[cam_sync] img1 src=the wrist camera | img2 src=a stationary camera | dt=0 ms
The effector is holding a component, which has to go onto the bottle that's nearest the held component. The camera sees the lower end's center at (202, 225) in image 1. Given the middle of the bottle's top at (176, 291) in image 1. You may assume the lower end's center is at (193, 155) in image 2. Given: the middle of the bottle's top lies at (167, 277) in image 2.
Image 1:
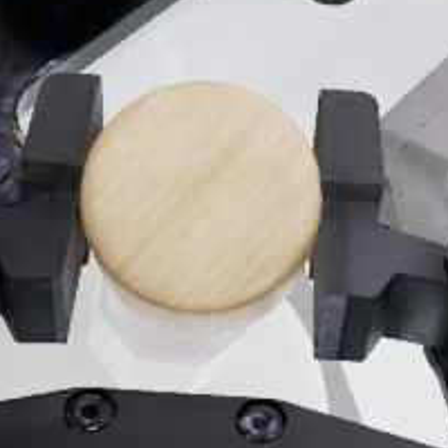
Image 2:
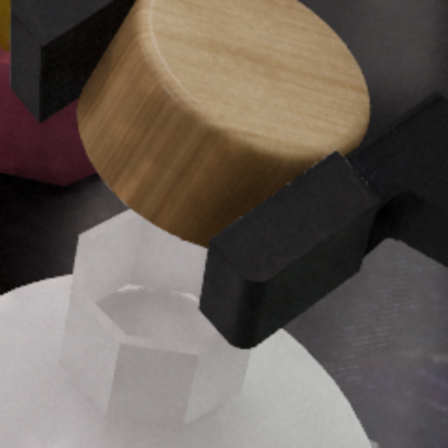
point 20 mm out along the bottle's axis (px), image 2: (191, 163)
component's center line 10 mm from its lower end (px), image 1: (201, 204)
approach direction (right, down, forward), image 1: [-0.21, 0.56, 0.80]
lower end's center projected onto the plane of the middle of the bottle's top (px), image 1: (176, 293)
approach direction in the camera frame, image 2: [-0.17, 0.71, 0.68]

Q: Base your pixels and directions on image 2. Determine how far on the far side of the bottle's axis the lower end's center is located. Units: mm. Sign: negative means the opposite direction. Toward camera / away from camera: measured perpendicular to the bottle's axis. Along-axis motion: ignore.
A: 0.2
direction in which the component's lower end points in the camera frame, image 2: [-0.46, 0.68, 0.58]
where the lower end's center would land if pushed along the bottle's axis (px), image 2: (168, 276)
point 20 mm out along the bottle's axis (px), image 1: (200, 228)
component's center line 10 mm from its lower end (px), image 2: (231, 97)

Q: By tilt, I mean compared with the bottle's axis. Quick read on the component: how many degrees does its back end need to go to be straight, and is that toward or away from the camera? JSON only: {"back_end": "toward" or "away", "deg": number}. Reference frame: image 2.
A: {"back_end": "toward", "deg": 5.0}

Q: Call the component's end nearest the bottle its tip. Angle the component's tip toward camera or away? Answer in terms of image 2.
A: away

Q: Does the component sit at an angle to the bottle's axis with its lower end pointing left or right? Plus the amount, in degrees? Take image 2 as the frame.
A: 16.9° left

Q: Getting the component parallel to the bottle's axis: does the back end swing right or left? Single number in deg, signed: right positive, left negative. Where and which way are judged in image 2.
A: -16.9
